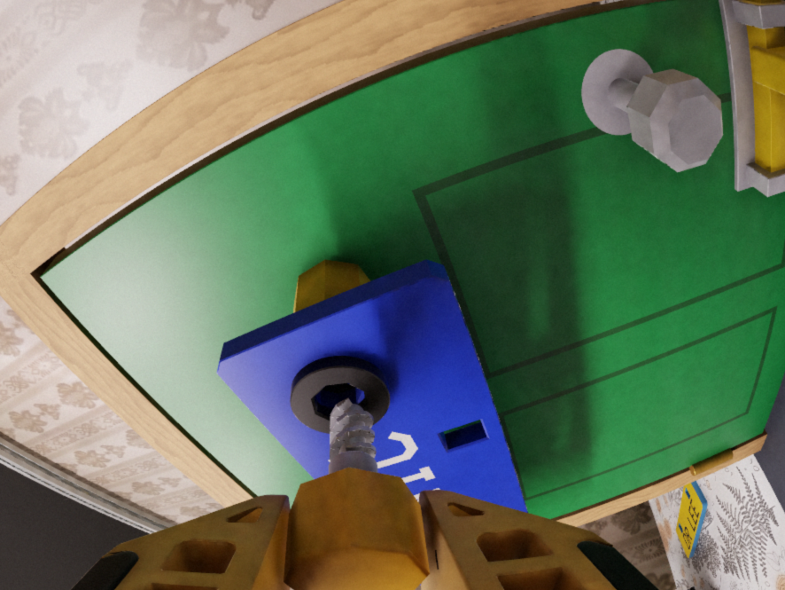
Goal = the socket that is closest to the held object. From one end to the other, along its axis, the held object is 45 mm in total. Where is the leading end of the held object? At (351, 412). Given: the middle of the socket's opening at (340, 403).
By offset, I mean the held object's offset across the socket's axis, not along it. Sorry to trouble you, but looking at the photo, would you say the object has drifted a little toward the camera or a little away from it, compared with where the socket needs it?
away
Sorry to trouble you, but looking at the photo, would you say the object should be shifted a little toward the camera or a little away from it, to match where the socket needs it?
toward
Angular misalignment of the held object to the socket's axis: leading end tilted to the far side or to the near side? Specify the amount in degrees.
far side, 6°
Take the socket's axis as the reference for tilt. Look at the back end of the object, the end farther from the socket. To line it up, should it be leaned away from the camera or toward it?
Away
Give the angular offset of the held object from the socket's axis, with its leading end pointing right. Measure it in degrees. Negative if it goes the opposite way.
1
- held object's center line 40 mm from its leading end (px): (355, 559)
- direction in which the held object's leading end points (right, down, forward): [-0.01, -0.60, 0.80]
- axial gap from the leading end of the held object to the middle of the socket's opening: 1.6 mm
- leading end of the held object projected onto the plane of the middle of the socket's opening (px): (351, 407)
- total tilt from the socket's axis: 6°
